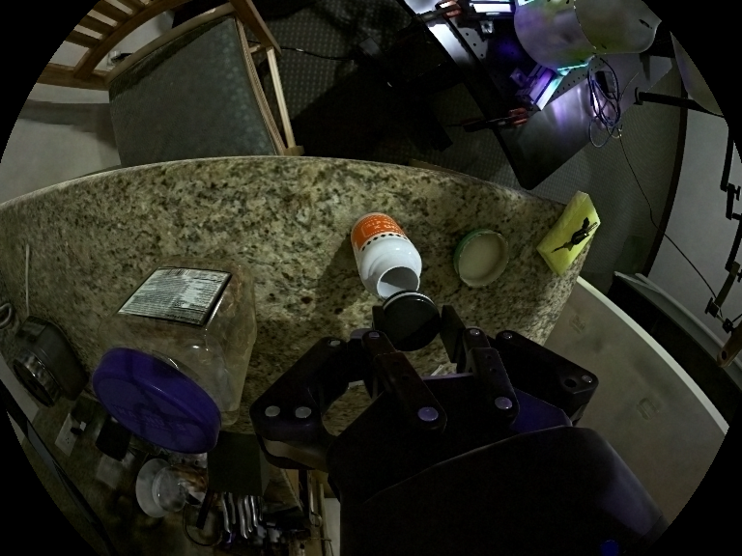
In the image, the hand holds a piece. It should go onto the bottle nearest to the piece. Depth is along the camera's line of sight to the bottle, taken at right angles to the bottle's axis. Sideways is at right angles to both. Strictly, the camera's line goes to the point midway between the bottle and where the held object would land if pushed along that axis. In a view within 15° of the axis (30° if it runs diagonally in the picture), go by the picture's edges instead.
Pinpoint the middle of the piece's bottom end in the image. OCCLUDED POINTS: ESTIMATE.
(407,317)
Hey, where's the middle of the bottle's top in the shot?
(398,284)
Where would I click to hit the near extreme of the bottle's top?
(390,267)
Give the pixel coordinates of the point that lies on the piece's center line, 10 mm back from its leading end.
(409,323)
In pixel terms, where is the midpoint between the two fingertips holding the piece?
(410,318)
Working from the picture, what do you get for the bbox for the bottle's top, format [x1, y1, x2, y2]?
[376, 265, 419, 303]
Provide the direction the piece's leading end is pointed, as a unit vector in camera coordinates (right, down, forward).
[-0.06, -0.29, 0.96]
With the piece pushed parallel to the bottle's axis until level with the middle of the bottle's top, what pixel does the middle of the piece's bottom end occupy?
(400,301)
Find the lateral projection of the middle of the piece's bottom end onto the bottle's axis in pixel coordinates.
(406,300)
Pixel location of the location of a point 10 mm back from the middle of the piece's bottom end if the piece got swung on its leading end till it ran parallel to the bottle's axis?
(411,326)
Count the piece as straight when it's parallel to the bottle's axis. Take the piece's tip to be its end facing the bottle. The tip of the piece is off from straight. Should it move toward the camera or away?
toward
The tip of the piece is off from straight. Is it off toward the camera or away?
away
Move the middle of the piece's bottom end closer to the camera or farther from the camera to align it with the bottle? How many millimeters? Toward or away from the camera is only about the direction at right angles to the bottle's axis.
14 mm closer
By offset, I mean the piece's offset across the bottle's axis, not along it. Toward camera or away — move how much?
14 mm toward the camera.
